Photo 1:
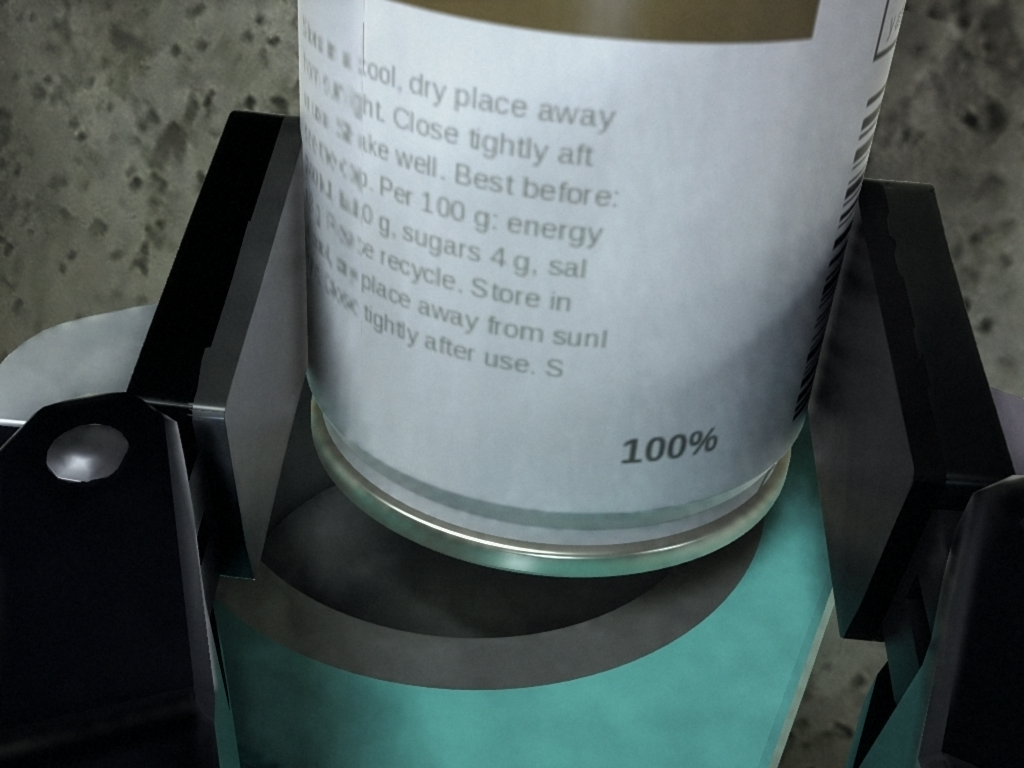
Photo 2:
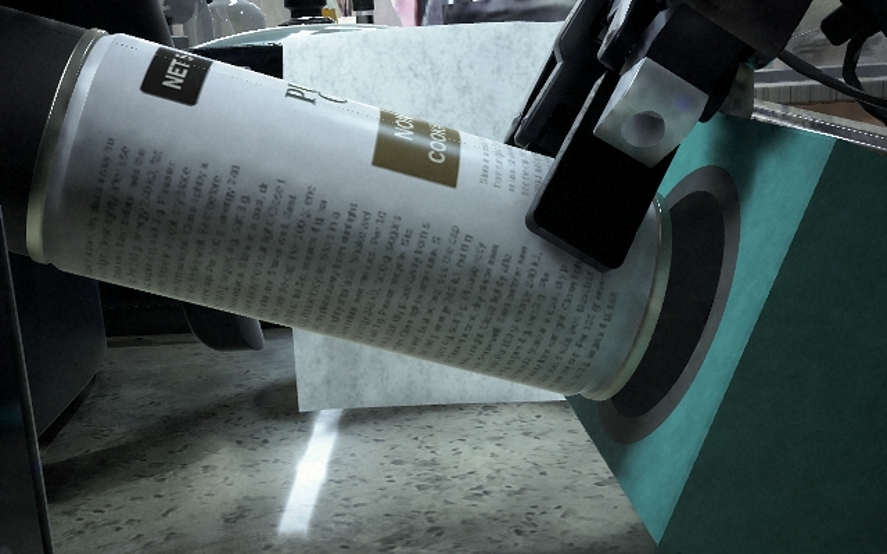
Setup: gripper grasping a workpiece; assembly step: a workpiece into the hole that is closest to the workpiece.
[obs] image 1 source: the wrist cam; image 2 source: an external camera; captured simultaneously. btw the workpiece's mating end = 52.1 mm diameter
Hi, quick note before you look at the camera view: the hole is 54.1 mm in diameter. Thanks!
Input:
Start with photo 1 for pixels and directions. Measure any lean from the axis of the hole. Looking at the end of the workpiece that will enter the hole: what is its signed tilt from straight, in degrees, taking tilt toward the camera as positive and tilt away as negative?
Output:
4°

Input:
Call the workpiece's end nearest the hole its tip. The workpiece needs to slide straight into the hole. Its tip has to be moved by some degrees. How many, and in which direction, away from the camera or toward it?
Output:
4 degrees, away from the camera.

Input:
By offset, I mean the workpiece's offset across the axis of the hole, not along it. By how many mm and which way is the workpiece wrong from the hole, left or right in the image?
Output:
8.6 mm right

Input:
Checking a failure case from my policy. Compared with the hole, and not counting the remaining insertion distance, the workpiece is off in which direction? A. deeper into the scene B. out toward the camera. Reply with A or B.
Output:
B
